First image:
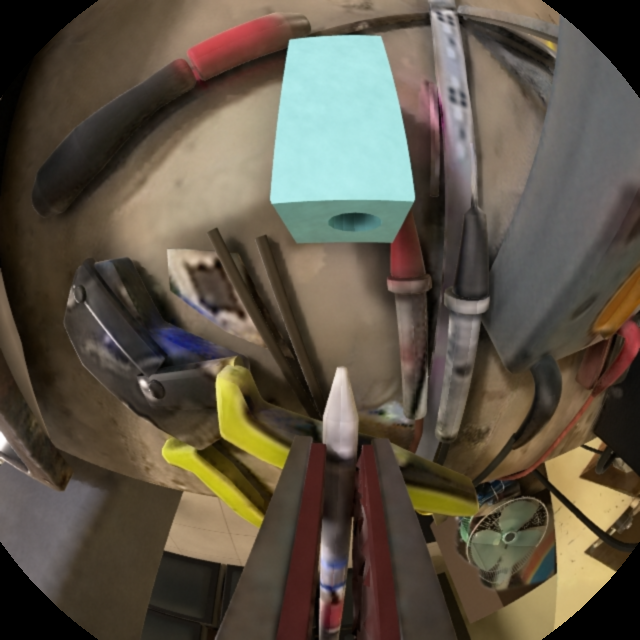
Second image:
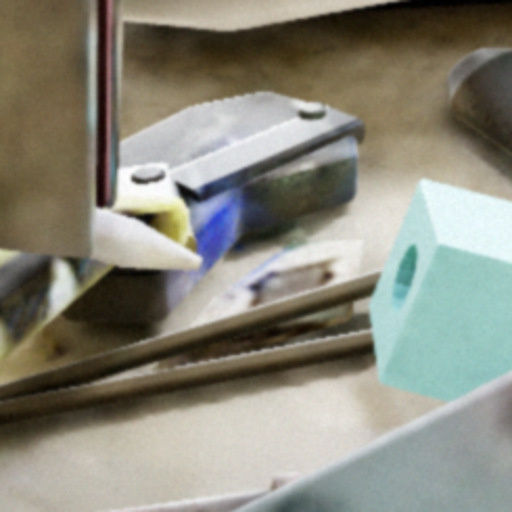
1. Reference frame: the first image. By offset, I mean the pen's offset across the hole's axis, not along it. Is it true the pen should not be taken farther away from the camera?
Yes

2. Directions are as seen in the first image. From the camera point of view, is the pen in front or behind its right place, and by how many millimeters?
Behind, 7.3 mm

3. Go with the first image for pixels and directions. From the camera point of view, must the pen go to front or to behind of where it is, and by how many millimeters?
To front, 7.3 mm

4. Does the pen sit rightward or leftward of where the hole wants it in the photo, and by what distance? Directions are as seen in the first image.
Leftward, 2.6 mm
